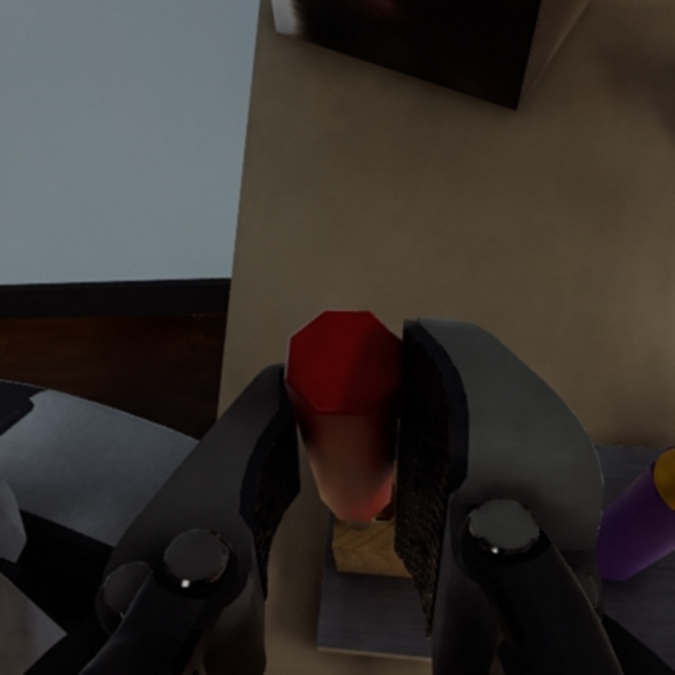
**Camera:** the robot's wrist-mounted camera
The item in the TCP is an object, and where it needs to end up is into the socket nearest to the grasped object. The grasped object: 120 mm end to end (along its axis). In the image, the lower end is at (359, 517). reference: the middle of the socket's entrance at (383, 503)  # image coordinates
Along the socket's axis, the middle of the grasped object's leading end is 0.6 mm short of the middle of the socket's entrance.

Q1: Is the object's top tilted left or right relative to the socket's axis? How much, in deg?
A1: 0°
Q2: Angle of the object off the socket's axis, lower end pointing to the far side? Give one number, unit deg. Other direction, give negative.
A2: 5
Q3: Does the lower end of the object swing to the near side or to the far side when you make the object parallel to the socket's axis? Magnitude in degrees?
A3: near side, 5°
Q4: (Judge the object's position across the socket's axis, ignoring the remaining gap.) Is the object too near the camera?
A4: Yes
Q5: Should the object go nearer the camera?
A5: No
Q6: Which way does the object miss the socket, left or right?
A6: left
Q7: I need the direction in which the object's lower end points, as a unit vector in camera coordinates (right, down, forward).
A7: [0.05, 0.45, 0.89]
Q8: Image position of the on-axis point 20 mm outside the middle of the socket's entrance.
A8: (383, 483)
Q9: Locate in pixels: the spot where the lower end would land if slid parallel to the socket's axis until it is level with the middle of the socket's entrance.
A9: (359, 518)
